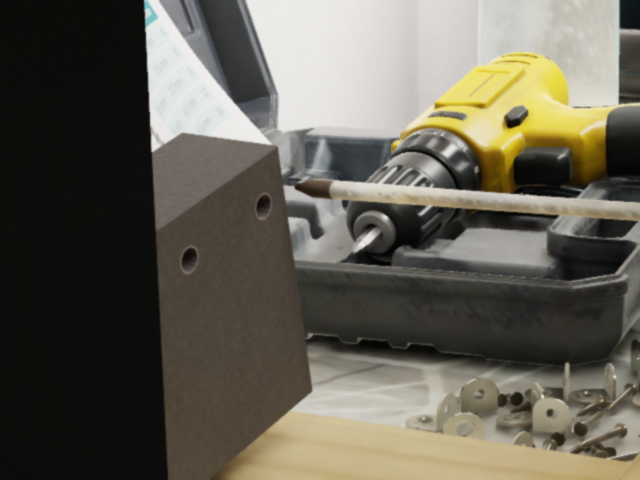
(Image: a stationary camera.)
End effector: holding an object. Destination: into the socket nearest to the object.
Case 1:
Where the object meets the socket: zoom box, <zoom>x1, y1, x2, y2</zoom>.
<zoom>250, 110, 400, 260</zoom>
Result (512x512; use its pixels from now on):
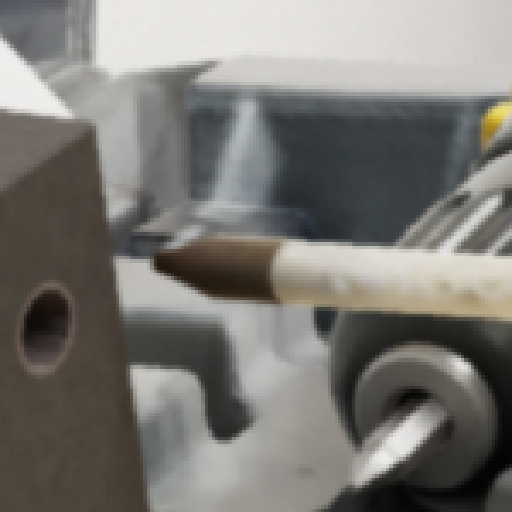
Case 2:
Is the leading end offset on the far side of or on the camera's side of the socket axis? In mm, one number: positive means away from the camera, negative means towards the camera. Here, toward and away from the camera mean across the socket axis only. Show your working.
Leading end at [155, 262], socket at [46, 328]
Gap along the axis ≈ 4.7 mm
Pushed straight in, it lands at [108, 255]
Its miss has a component of 50.3 px away from the camera
Scale that way ≈ 6.91 px/mm
Offset = 50.3 / 6.91 = 7.3 mm
=> 7.3
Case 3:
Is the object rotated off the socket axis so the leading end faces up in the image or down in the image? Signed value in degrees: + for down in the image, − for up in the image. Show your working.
Leading end at [155, 262]
30 mm back along its center line: [476, 280]
If it were straight, that would be at [471, 309]
The difference has a component of 29.4 px up in the image
At about 12.71 px/mm, that's 29.4 / 12.71 = 2.3 mm
Its tail end leans asin(2.3 / 30) = 4° that way, so its leading end points down in the image
=> 4
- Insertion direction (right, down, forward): [-0.83, -0.14, 0.54]
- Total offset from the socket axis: 9.8 mm
